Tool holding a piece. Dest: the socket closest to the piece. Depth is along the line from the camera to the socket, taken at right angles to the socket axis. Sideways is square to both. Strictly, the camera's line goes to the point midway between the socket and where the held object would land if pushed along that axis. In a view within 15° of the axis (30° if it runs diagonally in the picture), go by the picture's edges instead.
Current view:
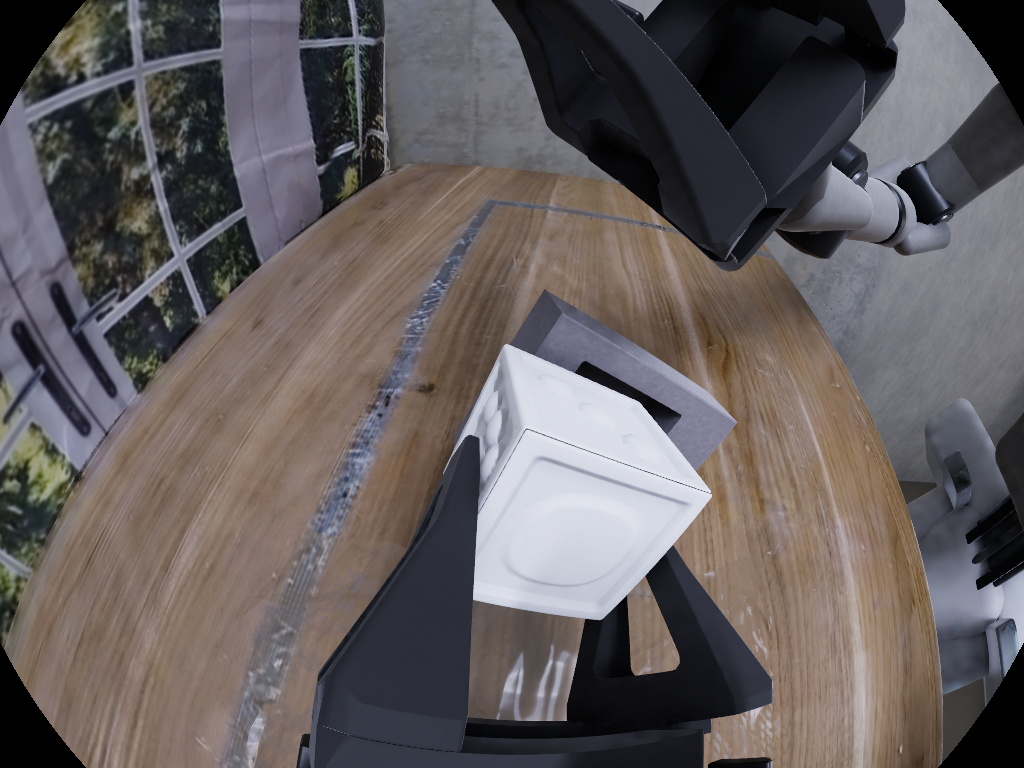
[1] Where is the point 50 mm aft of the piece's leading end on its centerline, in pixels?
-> (571, 542)

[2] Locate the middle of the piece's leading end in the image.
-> (540, 438)

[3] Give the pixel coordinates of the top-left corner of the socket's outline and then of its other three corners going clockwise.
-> (583, 359), (682, 415), (605, 504), (504, 470)

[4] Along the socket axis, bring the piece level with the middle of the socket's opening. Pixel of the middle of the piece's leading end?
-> (536, 424)

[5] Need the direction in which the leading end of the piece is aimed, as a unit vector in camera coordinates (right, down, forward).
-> [-0.09, -0.40, 0.91]

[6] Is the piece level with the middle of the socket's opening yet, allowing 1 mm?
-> No

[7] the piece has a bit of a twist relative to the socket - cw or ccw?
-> ccw

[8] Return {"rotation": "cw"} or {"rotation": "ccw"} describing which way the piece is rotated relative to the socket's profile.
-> {"rotation": "ccw"}

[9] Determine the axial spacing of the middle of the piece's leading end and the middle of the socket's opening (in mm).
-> 9.2 mm

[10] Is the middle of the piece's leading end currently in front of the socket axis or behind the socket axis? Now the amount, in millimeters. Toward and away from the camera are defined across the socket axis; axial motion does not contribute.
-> In front, 20.5 mm

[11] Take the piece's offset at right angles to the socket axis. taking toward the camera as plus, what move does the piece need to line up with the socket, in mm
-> -20.5 mm

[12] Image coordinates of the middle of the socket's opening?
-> (597, 443)
